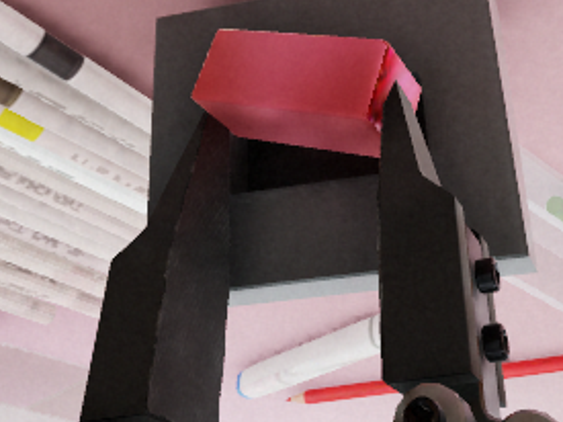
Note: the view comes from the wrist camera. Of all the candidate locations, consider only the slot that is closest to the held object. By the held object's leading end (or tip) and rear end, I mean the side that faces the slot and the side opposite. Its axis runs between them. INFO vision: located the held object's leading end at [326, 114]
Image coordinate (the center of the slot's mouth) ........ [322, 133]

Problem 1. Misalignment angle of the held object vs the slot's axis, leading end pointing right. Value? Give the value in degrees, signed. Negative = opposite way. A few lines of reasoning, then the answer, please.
Leading end at [326, 114]
20 mm back along its center line: [282, 69]
If it were straight, that would be at [293, 82]
The difference has a component of 12.6 px left
At about 5.09 px/mm, that's 12.6 / 5.09 = 2.5 mm
Its rear end leans asin(2.5 / 20) = 7° that way, so its leading end points right
Answer: 7

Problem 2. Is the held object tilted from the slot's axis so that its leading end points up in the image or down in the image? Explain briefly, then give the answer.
Leading end at [326, 114]
20 mm back along its center line: [282, 69]
If it were straight, that would be at [293, 82]
The difference has a component of 14.1 px up in the image
At about 5.06 px/mm, that's 14.1 / 5.06 = 2.8 mm
Its rear end leans asin(2.8 / 20) = 8° that way, so its leading end points down in the image
Answer: Down

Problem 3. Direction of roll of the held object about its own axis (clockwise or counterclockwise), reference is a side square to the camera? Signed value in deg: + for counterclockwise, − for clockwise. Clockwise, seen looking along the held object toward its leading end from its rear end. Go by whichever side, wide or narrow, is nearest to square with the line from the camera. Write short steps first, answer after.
Across its leading end, its midline runs from [315, 149] to [337, 80]
Square to the camera, that would run from [299, 141] to [353, 87]
So it's rolled about 32° counterclockwise
Answer: 32

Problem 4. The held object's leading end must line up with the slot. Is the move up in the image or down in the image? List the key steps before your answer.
Leading end at [326, 114], slot at [322, 133]
Gap along the axis ≈ 6.7 mm
Pushed straight in, it lands at [336, 123]
Its miss has a component of 9.0 px up in the image
Scale that way ≈ 4.5 px/mm
Offset = 9.0 / 4.5 = 2.0 mm
Answer: Down

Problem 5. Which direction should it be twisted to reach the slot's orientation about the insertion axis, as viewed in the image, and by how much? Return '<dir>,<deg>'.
counterclockwise,19

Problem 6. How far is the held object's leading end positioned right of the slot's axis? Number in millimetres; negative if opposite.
2.9

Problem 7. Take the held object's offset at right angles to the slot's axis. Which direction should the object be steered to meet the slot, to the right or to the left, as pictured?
It should be steered to the left.

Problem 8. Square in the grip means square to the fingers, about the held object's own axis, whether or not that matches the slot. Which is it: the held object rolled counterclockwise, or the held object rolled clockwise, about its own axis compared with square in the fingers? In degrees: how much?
Clockwise, 20°

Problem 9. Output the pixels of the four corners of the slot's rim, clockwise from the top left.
[225, 103], [419, 71], [430, 166], [225, 195]

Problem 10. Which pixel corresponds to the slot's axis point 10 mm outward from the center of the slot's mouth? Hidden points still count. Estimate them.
[307, 119]

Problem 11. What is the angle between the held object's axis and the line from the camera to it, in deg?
36°

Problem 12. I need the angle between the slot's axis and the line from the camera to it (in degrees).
24°
